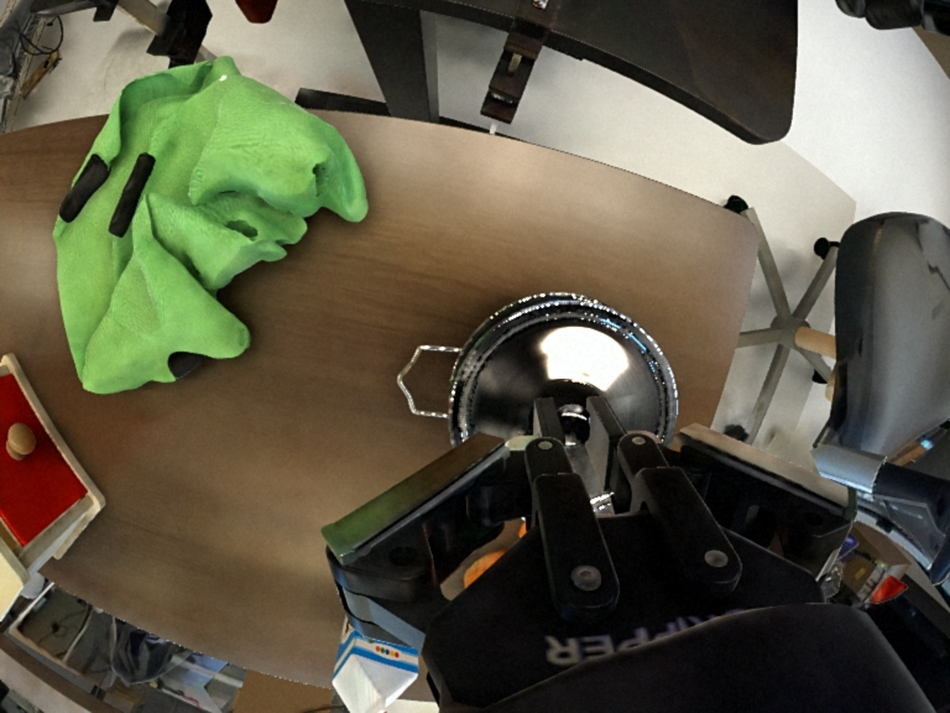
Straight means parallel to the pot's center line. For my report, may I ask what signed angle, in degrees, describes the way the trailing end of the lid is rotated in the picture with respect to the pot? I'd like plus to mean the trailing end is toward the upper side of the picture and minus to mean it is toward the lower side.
+7°
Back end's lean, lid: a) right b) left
b
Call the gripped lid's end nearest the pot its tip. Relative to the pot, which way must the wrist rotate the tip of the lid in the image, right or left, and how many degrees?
Left, 7 degrees
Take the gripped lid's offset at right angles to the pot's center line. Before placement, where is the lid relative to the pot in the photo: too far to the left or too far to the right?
It's too far to the left.
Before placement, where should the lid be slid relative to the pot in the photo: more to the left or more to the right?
It should be slid more to the right.
